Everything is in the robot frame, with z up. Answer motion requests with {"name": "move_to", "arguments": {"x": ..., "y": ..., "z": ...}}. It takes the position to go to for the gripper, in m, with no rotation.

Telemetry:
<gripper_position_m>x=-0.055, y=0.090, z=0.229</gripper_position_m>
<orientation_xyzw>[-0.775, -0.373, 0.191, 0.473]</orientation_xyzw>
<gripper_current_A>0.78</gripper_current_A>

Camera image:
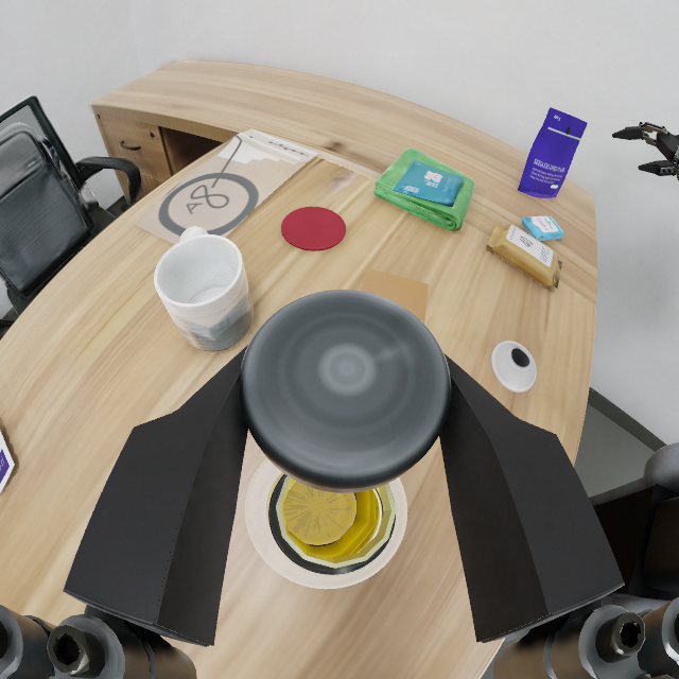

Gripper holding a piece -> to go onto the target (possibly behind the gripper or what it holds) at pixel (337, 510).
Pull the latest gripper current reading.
0.78 A
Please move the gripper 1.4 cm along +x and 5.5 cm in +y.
{"name": "move_to", "arguments": {"x": -0.041, "y": 0.145, "z": 0.229}}
